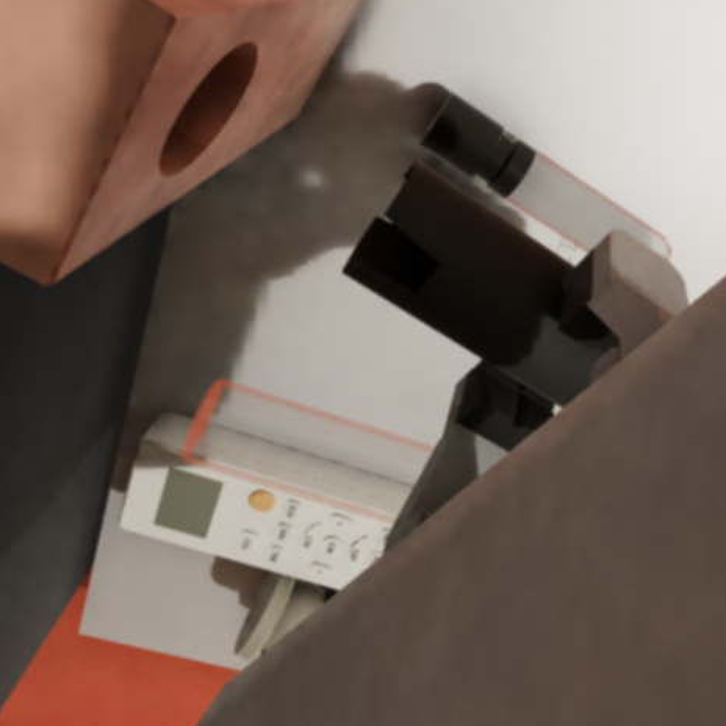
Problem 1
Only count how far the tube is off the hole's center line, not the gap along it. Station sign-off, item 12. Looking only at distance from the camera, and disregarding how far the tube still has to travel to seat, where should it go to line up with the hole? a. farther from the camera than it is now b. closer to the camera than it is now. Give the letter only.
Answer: b
